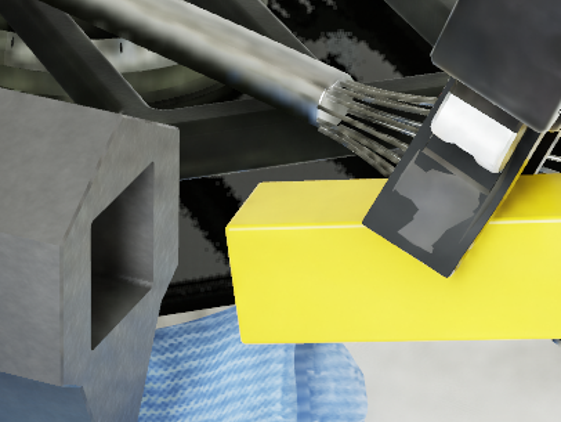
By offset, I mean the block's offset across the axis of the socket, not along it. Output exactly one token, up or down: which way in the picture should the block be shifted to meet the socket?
down
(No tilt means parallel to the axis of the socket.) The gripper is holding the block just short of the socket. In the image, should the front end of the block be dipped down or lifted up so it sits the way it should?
up
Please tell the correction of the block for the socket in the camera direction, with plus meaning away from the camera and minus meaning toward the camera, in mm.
+20.9 mm
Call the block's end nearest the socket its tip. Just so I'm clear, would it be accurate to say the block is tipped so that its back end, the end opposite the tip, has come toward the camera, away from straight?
No
